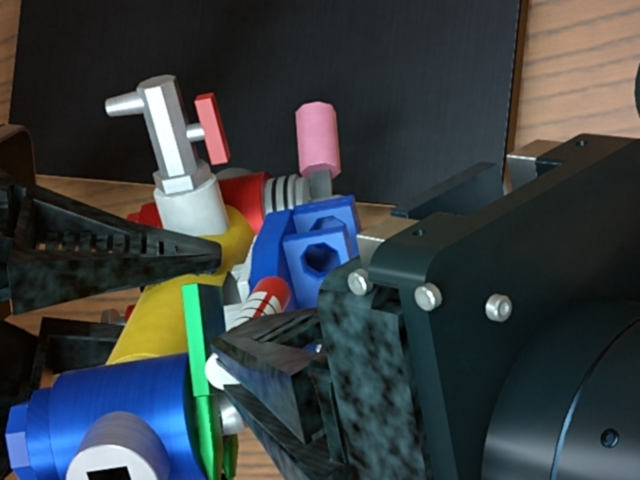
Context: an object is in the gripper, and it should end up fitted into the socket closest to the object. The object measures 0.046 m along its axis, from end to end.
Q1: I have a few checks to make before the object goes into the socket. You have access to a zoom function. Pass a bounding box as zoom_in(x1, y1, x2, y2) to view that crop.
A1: zoom_in(190, 170, 370, 350)
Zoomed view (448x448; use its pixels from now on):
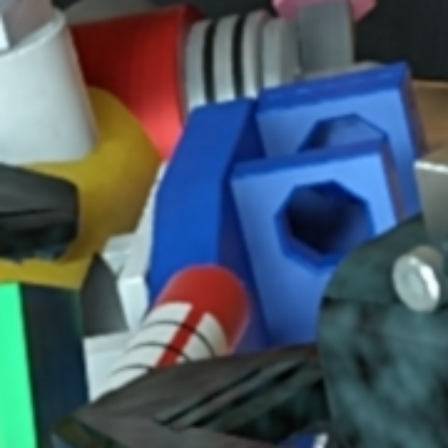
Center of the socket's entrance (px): (325, 227)
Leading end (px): (213, 294)
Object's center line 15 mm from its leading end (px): (174, 358)
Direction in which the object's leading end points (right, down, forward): [0.23, -0.38, 0.90]
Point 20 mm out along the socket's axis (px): (302, 301)
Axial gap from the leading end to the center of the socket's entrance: 32 mm
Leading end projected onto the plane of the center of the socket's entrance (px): (255, 178)
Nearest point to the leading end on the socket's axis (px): (288, 347)
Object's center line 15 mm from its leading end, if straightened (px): (191, 356)
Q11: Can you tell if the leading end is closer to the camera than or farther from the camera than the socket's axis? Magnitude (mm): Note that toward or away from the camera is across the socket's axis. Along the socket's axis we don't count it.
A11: Closer, 3 mm
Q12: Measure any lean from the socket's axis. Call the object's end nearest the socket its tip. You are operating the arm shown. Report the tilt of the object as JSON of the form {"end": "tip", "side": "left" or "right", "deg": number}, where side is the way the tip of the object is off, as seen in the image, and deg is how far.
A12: {"end": "tip", "side": "right", "deg": 6}
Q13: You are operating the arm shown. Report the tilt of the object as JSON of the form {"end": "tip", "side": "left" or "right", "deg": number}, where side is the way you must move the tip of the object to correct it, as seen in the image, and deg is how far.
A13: {"end": "tip", "side": "left", "deg": 6}
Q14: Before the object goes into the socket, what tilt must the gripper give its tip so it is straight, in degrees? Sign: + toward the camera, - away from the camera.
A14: -3°
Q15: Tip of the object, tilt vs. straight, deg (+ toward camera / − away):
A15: 3°
